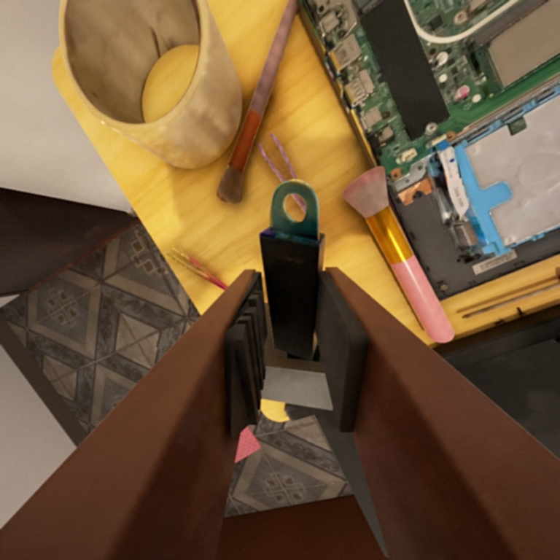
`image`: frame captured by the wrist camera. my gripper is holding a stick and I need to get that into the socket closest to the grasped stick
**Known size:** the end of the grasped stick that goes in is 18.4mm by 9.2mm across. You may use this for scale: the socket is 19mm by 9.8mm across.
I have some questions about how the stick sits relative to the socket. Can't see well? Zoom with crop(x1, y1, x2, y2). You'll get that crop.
crop(180, 190, 440, 450)
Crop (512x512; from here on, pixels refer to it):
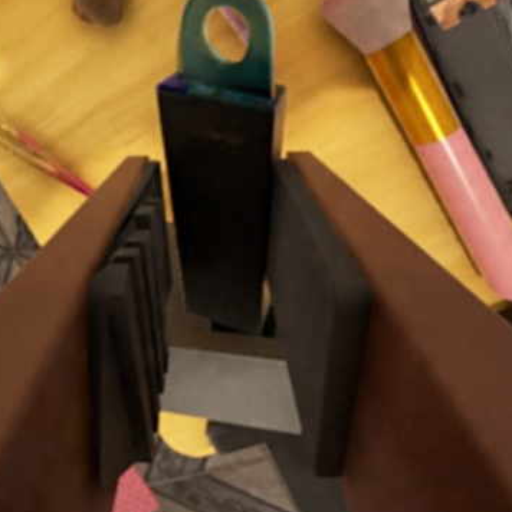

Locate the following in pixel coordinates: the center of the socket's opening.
(241, 317)

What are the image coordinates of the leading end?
(226, 308)

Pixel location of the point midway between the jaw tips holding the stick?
(218, 221)

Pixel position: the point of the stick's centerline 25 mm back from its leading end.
(226, 228)

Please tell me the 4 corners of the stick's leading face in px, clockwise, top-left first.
(198, 283), (269, 304), (259, 338), (183, 312)

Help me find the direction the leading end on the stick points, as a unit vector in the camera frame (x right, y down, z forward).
[0.05, 0.83, 0.55]

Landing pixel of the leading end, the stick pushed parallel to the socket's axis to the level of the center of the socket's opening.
(227, 339)

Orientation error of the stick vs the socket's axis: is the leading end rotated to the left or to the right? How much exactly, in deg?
0°

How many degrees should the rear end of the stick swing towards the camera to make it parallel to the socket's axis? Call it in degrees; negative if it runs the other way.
0

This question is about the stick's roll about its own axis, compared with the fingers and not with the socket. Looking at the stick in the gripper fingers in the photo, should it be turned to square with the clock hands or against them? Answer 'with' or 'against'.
against

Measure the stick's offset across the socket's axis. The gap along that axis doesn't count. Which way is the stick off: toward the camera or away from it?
Toward the camera, 6.4 mm.

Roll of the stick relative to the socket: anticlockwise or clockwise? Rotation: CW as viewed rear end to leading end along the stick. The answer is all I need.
clockwise

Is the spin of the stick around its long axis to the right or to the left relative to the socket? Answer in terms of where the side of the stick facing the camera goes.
left

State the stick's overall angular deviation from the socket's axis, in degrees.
1
